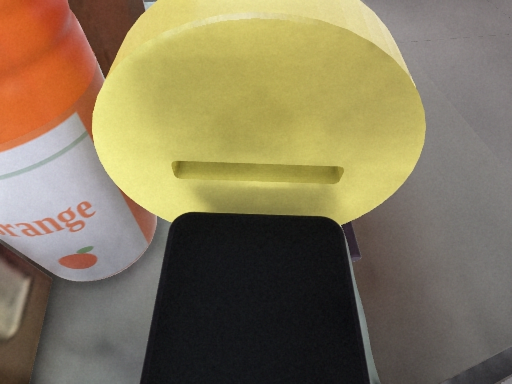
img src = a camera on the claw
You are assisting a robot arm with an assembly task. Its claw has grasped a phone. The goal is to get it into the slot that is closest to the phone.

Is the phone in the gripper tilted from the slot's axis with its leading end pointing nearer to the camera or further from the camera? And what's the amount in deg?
0°
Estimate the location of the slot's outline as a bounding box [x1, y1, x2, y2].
[169, 160, 346, 184]
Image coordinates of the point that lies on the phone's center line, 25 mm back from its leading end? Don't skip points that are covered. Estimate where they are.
(257, 269)
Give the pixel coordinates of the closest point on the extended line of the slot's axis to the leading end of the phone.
(257, 207)
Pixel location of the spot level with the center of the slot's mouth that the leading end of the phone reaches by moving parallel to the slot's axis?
(257, 183)
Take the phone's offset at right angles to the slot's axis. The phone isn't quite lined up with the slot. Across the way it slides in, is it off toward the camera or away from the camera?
away
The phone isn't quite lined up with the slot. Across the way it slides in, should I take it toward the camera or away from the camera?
toward
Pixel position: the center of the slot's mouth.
(258, 172)
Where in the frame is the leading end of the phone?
(257, 217)
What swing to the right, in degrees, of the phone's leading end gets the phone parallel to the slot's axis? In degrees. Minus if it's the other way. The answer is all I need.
0
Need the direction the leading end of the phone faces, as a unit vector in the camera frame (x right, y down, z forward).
[0.01, -0.82, 0.57]
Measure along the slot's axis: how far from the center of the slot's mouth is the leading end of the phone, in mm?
19.2 mm
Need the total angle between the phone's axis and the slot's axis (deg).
0
